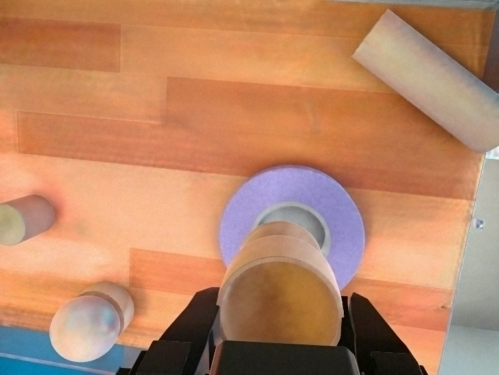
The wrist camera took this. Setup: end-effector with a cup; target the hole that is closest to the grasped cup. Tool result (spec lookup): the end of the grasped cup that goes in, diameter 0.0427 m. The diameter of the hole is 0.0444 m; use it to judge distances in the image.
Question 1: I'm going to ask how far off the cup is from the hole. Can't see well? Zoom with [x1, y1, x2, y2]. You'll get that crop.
[180, 145, 410, 375]
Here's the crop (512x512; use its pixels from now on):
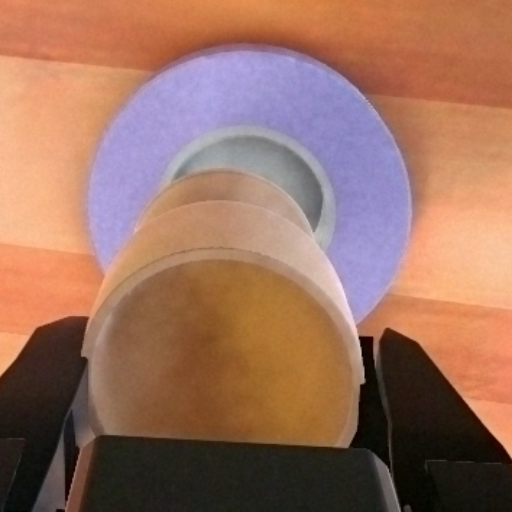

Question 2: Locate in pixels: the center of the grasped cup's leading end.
(222, 257)

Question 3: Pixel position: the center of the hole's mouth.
(244, 212)

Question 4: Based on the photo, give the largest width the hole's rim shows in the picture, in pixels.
161 px

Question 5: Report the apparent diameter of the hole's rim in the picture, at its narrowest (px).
152 px

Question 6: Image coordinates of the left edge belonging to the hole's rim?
(165, 206)

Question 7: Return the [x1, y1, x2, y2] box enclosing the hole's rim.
[165, 135, 325, 287]

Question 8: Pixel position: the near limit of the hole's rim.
(249, 135)

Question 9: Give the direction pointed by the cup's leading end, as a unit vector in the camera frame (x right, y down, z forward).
[0.10, -0.16, 0.98]

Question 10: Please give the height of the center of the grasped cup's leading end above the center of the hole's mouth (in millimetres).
37.5 mm

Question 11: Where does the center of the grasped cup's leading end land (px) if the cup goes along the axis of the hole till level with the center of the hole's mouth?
(227, 205)

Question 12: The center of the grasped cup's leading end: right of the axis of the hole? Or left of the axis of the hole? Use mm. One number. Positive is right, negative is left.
-4.8

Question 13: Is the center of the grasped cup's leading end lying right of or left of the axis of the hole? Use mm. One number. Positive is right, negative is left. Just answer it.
-4.8

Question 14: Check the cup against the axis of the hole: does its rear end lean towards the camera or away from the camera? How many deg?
towards, 1°

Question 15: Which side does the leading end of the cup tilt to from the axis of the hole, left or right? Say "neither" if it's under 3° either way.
neither

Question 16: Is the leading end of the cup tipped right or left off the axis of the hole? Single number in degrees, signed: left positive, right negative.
+1

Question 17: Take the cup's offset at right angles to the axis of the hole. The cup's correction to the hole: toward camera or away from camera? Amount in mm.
Away from camera, 1.9 mm.

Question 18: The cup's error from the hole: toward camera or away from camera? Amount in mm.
Toward camera, 1.9 mm.

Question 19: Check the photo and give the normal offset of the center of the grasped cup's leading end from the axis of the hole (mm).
5.2 mm

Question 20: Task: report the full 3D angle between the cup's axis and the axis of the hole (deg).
2°
